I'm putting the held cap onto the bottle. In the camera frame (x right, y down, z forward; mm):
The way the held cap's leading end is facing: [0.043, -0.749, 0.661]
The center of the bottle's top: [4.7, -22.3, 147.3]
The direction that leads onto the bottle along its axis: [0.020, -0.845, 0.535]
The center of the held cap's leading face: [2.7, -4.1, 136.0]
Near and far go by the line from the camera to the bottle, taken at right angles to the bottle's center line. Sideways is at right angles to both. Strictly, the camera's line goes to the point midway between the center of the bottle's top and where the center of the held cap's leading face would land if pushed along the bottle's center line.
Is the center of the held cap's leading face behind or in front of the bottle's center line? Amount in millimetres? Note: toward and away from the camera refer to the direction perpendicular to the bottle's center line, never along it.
0.2 mm behind
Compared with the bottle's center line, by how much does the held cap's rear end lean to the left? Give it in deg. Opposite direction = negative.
1
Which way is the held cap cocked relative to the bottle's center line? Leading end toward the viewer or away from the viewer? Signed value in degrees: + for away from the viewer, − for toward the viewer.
9
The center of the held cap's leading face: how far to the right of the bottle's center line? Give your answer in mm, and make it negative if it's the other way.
-1.6
